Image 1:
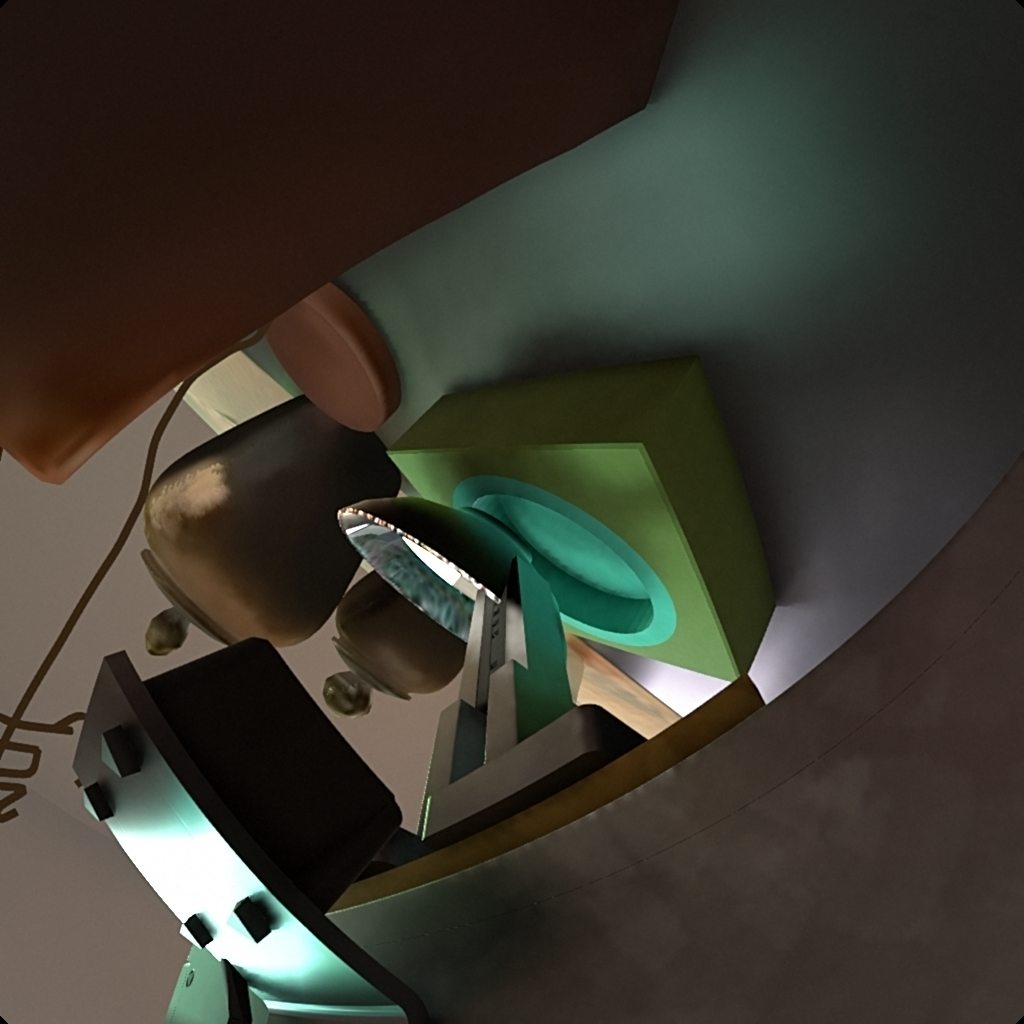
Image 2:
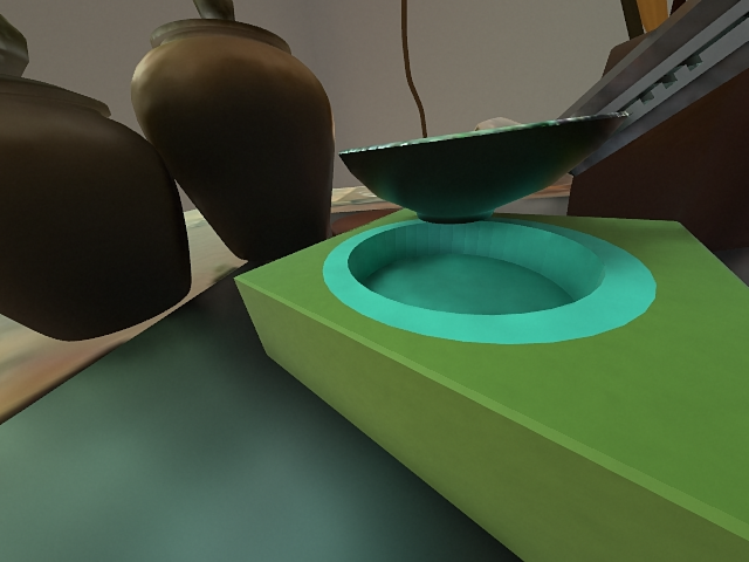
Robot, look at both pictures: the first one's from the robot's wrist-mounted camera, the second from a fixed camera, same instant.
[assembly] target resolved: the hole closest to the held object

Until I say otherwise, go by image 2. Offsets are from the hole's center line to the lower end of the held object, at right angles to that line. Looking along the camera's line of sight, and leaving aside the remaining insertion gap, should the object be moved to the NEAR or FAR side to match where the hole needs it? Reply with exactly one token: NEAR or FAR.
NEAR
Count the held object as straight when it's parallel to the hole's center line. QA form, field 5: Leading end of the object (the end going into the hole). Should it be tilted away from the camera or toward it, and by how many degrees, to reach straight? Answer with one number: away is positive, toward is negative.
-2°
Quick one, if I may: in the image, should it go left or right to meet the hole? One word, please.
right
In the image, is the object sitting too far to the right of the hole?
No
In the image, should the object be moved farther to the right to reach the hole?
Yes
